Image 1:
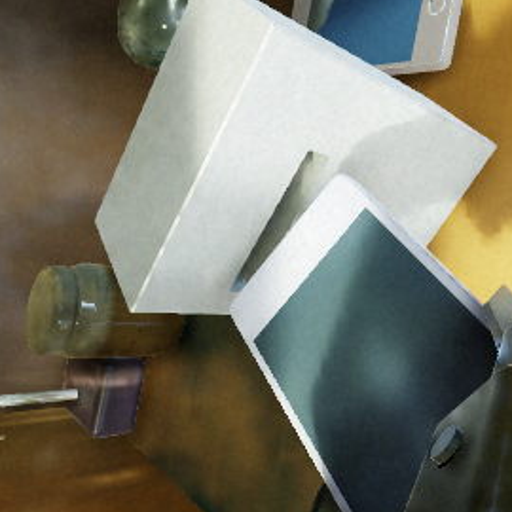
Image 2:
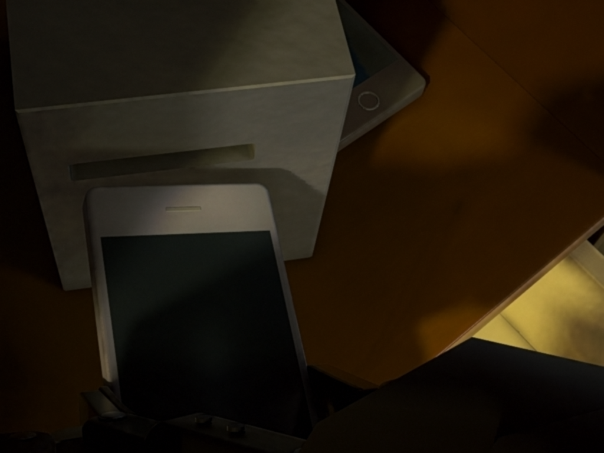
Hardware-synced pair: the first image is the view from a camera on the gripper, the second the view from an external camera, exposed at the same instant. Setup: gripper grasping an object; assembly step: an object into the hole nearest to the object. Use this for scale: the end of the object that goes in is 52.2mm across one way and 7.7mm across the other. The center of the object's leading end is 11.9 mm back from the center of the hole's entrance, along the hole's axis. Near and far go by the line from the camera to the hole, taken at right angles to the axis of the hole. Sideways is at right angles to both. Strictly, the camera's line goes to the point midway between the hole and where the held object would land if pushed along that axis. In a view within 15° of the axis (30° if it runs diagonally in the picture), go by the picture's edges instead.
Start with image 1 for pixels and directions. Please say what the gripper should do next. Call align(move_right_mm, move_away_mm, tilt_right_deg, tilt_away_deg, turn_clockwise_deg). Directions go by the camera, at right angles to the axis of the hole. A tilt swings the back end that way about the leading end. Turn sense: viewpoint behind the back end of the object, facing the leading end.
align(0.2, 4.5, 0, 0, -13)
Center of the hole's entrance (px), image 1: (277, 226)
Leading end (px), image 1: (289, 242)
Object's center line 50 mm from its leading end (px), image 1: (391, 373)
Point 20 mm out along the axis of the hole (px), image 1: (309, 267)
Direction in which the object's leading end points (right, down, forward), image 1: [-0.53, -0.57, 0.62]
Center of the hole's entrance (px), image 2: (163, 162)
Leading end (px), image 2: (176, 189)
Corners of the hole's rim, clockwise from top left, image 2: (67, 164), (255, 143), (254, 159), (70, 181)
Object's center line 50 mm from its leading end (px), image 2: (205, 355)
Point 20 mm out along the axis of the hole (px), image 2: (173, 222)
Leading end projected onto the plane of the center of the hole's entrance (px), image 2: (171, 153)
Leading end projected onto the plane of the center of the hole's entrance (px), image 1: (271, 218)
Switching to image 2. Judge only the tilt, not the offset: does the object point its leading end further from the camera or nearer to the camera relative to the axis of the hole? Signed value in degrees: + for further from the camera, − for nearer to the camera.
0.1
